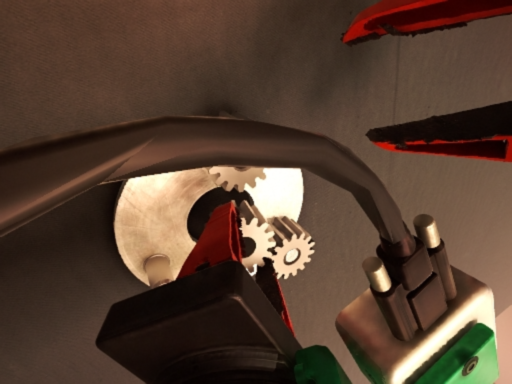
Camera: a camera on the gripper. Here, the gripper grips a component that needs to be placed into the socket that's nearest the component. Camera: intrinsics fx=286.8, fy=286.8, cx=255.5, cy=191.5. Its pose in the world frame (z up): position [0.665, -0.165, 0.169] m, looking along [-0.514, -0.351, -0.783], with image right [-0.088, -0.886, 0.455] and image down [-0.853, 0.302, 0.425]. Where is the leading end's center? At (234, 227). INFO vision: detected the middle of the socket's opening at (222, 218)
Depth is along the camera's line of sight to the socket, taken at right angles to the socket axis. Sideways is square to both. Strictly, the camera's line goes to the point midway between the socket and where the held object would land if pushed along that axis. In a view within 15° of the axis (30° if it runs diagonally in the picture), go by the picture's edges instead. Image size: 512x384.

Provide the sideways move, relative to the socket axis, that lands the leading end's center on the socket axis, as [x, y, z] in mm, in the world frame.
[3.9, 4.3, 0.0]
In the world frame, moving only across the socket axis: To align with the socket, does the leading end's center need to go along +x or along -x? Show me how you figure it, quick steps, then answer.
Move right ≈ -2.6 mm, along [0.36, -0.93, 0.00]
Move to the far side ≈ -5.2 mm, along [-0.93, -0.36, 0.00]
x: -2.6 × 0.36 + -5.2 × -0.93 = 3.9 mm
Answer: +x
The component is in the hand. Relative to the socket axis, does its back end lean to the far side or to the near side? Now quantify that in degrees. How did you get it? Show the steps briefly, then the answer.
Leading end at (234, 227)
10 mm back along its center line: (237, 234)
If it were straight, that would be at (240, 235)
The difference has a component of 1.8 px to the near side
At about 1.12 px/mm, that's 1.8 / 1.12 = 1.6 mm
Its back end leans asin(1.6 / 10) = 9° that way, so its leading end points to the far side
Answer: 9° to the near side
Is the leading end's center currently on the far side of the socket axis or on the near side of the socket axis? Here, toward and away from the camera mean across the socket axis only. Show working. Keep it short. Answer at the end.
Leading end at (234, 227), socket at (222, 218)
Gap along the axis ≈ 9.5 mm
Pushed straight in, it lands at (229, 220)
Its miss has a component of 5.7 px to the far side
Scale that way ≈ 1.1 px/mm
Offset = 5.7 / 1.1 = 5.2 mm
Answer: Far side
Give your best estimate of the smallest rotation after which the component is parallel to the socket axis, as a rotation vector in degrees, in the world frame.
[9, -6, 0]
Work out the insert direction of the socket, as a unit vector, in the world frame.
[0.00, 0.00, -1.00]
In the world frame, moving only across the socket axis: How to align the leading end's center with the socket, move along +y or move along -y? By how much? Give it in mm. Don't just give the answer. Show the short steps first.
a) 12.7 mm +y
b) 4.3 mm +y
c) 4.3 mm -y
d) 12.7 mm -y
Move right ≈ -2.6 mm, along [0.36, -0.93, 0.00]
Move to the far side ≈ -5.2 mm, along [-0.93, -0.36, 0.00]
y: -2.6 × -0.93 + -5.2 × -0.36 = 4.3 mm
Answer: b
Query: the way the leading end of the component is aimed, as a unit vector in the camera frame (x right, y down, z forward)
[-0.29, -0.37, 0.88]
